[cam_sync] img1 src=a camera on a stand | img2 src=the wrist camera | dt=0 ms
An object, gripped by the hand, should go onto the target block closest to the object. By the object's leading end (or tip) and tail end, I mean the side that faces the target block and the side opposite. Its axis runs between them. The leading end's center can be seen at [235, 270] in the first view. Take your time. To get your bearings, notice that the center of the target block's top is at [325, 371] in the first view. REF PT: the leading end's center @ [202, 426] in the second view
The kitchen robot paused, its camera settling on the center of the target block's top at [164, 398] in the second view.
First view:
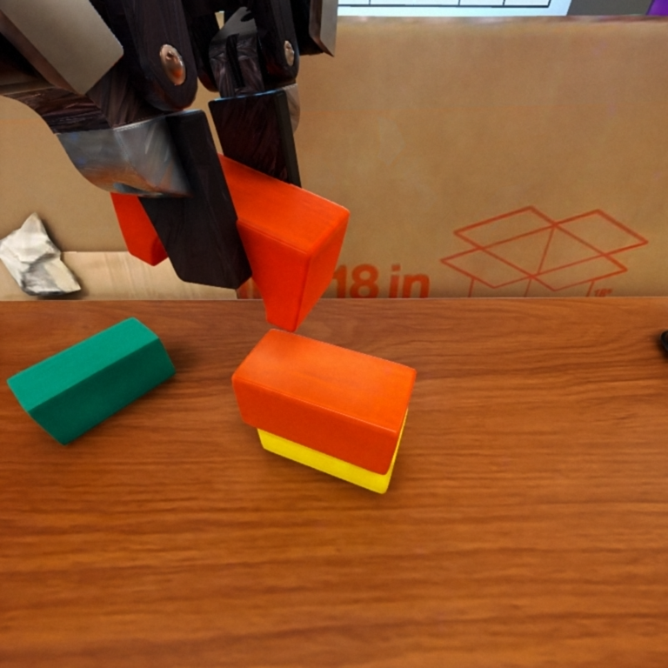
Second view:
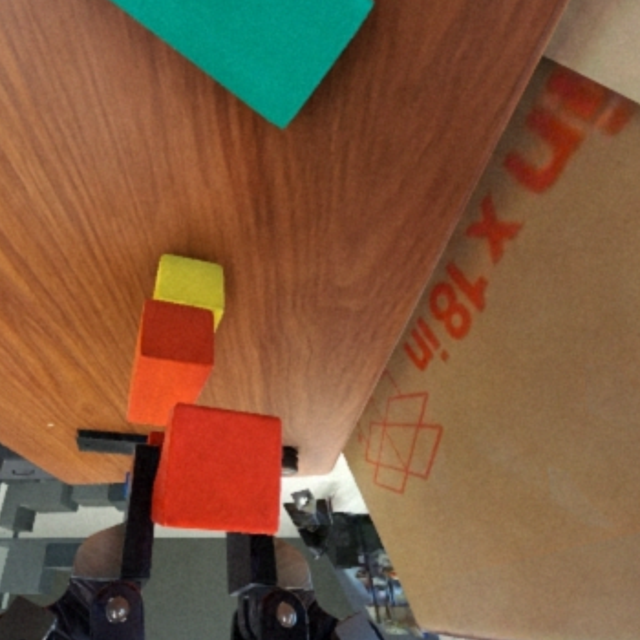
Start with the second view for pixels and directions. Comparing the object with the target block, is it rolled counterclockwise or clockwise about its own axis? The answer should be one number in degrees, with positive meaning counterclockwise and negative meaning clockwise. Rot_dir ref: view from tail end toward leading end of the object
0

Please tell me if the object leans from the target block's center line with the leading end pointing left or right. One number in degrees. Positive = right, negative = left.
3

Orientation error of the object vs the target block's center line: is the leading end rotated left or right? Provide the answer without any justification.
Right

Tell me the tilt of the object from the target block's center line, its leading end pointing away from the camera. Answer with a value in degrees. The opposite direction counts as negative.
-14

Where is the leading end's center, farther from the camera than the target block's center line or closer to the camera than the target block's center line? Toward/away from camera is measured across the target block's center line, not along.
Closer

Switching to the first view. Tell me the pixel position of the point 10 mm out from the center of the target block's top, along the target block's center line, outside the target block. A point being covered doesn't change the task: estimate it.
[325, 351]

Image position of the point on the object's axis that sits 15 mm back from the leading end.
[235, 231]

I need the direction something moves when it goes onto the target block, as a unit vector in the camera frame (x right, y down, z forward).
[-0.01, 0.74, 0.67]

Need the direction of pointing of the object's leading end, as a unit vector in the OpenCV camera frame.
[-0.23, 0.64, 0.73]

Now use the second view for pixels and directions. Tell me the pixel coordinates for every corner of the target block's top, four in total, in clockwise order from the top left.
[138, 356], [215, 367], [183, 429], [125, 422]

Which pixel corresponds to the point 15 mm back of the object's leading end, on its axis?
[198, 473]

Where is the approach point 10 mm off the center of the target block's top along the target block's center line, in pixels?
[163, 419]

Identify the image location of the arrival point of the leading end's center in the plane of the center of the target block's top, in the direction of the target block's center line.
[203, 356]

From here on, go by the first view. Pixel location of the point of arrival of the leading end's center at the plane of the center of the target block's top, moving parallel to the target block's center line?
[249, 331]

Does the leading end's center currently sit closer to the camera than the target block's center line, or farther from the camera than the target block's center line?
Farther
